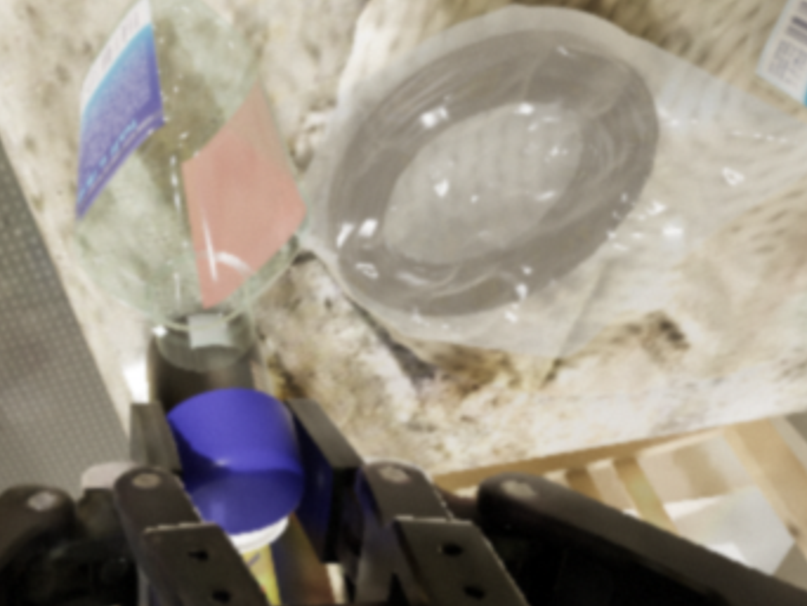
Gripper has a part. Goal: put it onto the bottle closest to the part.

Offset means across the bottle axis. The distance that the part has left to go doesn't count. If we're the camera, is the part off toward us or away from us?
away from us
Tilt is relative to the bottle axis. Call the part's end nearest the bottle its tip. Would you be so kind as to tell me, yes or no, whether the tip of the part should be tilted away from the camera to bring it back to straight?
Yes
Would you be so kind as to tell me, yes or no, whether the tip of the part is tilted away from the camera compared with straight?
No
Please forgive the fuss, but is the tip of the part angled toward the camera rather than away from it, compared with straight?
Yes
